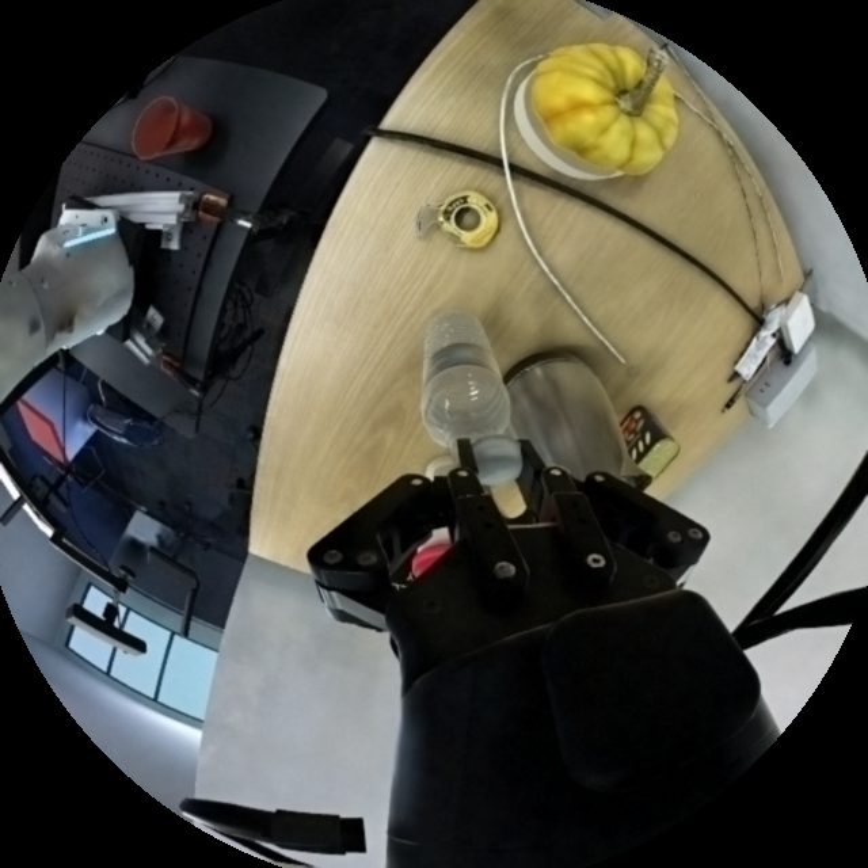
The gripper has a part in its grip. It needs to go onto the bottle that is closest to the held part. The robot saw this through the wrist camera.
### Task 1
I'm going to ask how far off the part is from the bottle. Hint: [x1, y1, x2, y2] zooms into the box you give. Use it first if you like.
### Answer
[410, 370, 560, 520]
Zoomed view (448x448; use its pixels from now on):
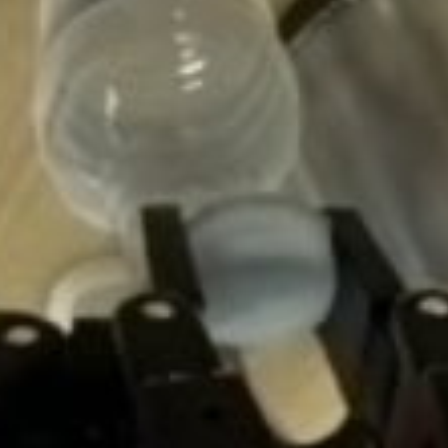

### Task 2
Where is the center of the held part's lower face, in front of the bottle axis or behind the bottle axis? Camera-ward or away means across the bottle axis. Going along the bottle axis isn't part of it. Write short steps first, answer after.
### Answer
Leading end at (252, 247), bottle at (183, 236)
Gap along the axis ≈ 23.2 mm
Pushed straight on, it lands at (235, 165)
Its miss has a component of 60.2 px toward the viewer
Scale that way ≈ 3.81 px/mm
Offset = 60.2 / 3.81 = 15.8 mm
Final answer: in front

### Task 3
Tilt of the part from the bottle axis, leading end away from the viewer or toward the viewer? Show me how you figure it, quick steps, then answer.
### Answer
If it were straight, the part would be seen about 44° from end-on
It's seen about 52° from end-on
Its tail end leans 52 - 44 = 8° away from the viewer, so its leading end points toward the viewer
Final answer: toward

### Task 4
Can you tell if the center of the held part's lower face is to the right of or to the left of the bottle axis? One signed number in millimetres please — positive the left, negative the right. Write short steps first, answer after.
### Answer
Leading end at (252, 247), bottle at (183, 236)
Gap along the axis ≈ 23.2 mm
Pushed straight on, it lands at (235, 165)
Its miss has a component of 62.9 px to the right
Scale that way ≈ 4.99 px/mm
Offset = 62.9 / 4.99 = 12.6 mm
Final answer: -12.6

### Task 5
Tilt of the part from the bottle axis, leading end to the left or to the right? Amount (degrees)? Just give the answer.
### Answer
3° right

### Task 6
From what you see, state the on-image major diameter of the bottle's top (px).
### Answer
123

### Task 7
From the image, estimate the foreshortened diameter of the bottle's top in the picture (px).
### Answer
91

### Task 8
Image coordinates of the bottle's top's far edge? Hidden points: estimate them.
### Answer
(192, 279)

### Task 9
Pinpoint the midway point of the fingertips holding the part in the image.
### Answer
(245, 252)

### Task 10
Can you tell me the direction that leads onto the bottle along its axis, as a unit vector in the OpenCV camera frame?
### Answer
[0.00, -0.64, 0.77]

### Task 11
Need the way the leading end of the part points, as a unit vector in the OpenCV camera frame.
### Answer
[0.01, -0.74, 0.67]
